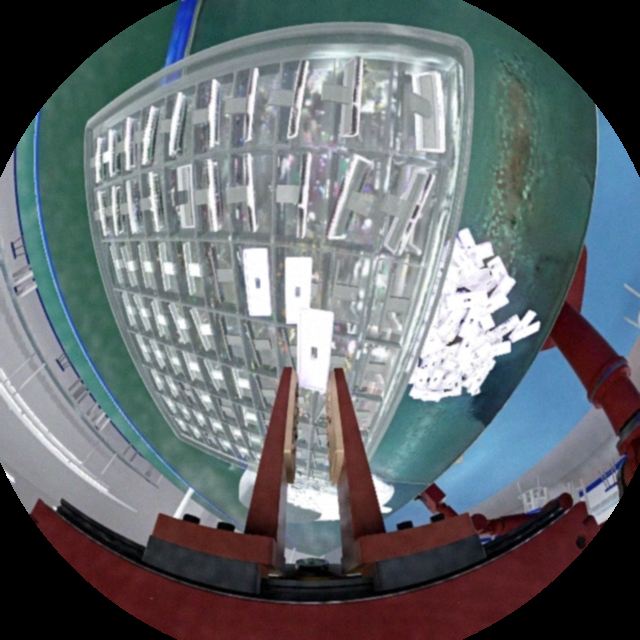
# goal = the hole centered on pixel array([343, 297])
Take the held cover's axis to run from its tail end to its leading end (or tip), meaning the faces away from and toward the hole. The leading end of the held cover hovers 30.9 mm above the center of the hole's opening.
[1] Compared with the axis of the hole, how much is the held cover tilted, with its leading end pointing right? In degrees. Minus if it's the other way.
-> 1

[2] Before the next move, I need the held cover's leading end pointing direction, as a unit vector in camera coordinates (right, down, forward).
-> [0.25, -0.48, 0.84]

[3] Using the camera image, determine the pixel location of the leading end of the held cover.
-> [315, 351]

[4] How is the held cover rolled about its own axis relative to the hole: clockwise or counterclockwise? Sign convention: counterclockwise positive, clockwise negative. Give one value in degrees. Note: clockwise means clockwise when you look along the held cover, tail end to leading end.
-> 1

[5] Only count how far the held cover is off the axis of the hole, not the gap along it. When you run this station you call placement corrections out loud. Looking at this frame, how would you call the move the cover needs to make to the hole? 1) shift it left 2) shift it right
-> 2

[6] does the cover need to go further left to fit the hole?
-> no

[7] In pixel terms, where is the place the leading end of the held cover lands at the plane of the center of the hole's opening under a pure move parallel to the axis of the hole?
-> [331, 311]

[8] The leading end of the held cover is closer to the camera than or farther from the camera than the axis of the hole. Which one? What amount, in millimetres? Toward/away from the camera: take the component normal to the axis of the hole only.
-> 9.1 mm farther

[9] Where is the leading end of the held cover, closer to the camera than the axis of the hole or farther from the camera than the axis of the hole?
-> Farther

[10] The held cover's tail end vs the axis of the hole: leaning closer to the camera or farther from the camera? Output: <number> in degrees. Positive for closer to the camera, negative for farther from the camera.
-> 1

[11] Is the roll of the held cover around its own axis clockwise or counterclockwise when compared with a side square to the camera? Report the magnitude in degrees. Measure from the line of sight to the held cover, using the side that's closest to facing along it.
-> 17° counterclockwise
